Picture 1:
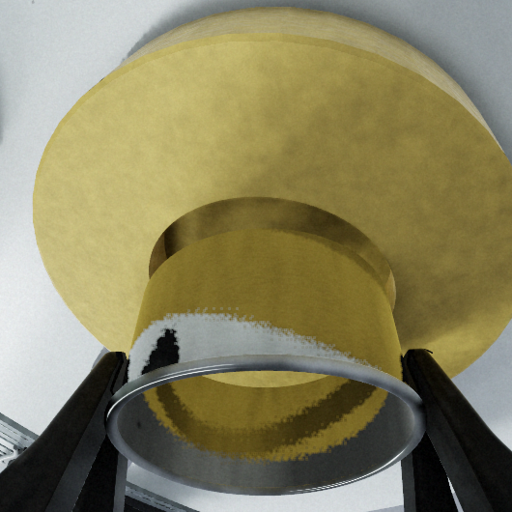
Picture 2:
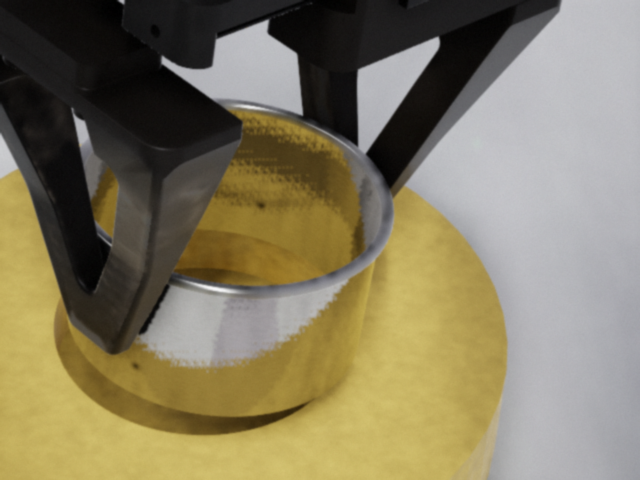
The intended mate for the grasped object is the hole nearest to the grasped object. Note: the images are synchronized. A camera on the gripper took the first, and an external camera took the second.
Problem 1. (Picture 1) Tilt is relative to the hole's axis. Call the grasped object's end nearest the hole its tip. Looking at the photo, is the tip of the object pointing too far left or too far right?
It's pointing too far left.
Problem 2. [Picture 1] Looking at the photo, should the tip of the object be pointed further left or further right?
It should be pointed further right.
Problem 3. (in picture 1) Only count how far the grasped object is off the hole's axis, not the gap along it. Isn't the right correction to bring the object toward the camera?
Yes
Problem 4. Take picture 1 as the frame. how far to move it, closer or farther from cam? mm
closer, 4.0 mm
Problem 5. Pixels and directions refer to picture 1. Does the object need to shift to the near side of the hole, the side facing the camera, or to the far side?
near
